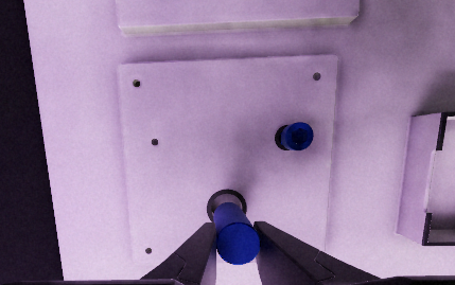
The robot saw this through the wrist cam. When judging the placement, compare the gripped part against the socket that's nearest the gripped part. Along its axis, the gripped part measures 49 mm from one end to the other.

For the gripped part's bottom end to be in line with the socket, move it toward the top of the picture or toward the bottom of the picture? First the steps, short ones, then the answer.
Leading end at (228, 216), socket at (226, 208)
Gap along the axis ≈ 2.8 mm
Pushed straight in, it lands at (227, 215)
Its miss has a component of 6.3 px toward the bottom of the picture
Scale that way ≈ 1.75 px/mm
Offset = 6.3 / 1.75 = 3.6 mm
Final answer: Up
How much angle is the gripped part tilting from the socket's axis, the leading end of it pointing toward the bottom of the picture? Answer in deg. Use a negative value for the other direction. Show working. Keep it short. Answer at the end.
Leading end at (228, 216)
30 mm back along its center line: (233, 230)
If it were straight, that would be at (233, 234)
The difference has a component of 4.1 px toward the top of the picture
At about 2.21 px/mm, that's 4.1 / 2.21 = 1.9 mm
Its tail end leans asin(1.9 / 30) = 4° that way, so its leading end points toward the bottom of the picture
Final answer: +4
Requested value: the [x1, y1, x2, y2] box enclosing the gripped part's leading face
[213, 202, 243, 230]
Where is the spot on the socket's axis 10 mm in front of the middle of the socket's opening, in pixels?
(228, 213)
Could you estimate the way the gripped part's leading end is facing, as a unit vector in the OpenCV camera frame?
[0.04, -0.14, 0.99]
